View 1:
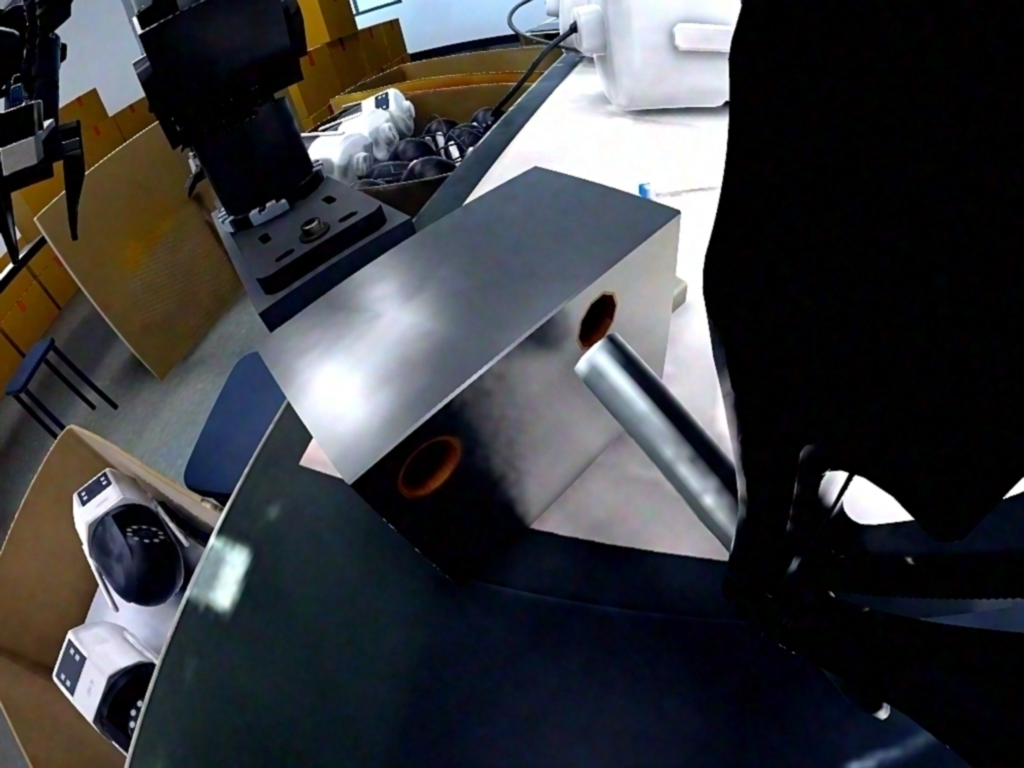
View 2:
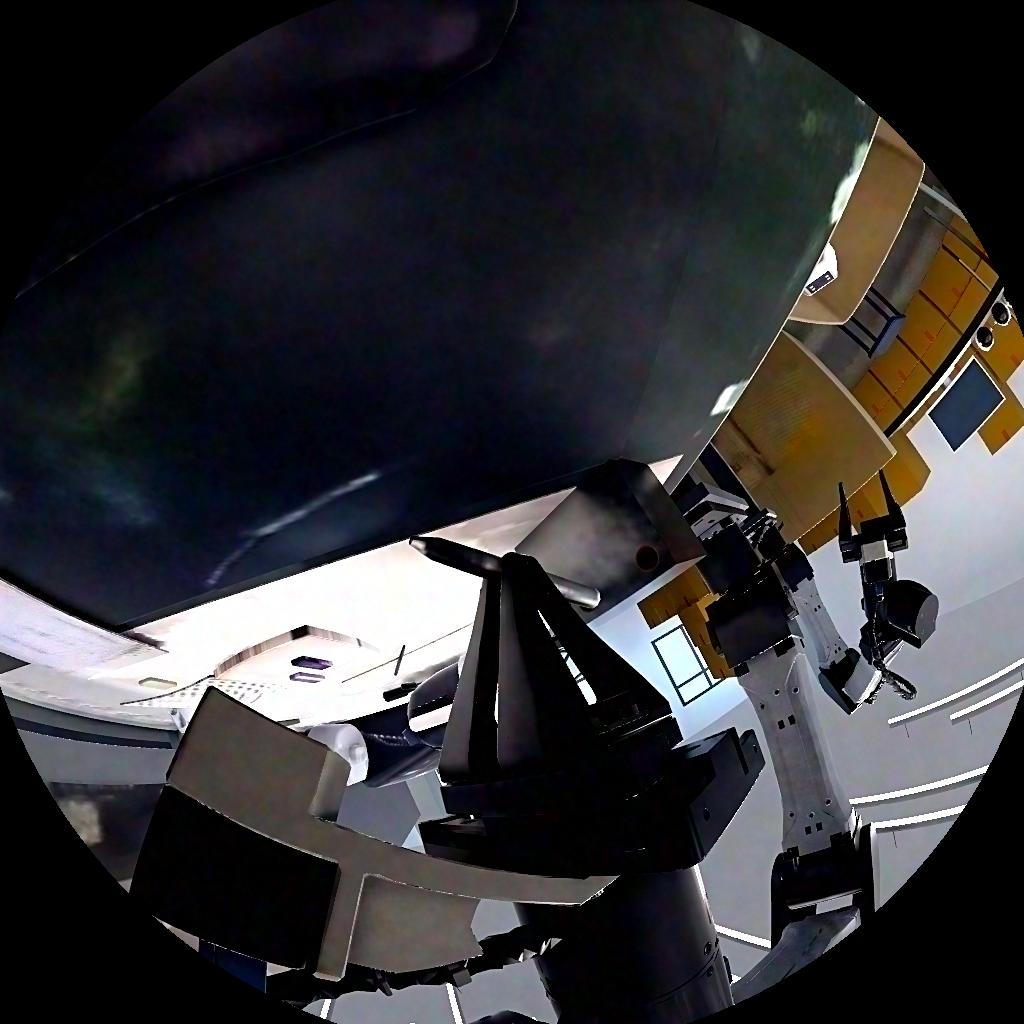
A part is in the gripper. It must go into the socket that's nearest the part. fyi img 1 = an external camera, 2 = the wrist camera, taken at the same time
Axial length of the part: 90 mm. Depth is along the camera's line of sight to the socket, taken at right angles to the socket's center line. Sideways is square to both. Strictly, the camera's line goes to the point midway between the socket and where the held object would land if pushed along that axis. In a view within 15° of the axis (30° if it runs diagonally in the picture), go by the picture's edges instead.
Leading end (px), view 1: [595, 352]
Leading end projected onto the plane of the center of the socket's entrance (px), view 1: [571, 338]
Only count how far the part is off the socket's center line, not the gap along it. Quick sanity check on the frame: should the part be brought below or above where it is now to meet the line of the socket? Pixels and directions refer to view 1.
Above
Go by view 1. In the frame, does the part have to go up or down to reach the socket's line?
It has to go up in the frame.
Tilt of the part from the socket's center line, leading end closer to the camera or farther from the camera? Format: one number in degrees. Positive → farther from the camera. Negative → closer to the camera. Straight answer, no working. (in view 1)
-11.3
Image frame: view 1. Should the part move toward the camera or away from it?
away
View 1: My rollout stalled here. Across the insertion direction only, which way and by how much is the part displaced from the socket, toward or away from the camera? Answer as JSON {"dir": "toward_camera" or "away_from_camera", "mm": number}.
{"dir": "toward_camera", "mm": 5.5}
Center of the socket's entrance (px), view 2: [587, 601]
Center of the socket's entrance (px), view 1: [598, 321]
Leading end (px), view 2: [592, 598]
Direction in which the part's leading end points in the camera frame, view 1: [-0.61, -0.73, 0.30]
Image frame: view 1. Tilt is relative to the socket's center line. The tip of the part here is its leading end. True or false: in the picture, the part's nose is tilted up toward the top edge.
True
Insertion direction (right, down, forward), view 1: [-0.69, -0.49, 0.54]
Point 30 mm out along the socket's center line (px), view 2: [544, 613]
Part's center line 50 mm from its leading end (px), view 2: [508, 572]
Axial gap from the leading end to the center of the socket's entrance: 5.3 mm
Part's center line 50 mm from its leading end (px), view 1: [787, 580]
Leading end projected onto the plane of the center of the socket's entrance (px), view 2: [598, 596]
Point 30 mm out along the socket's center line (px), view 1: [745, 405]
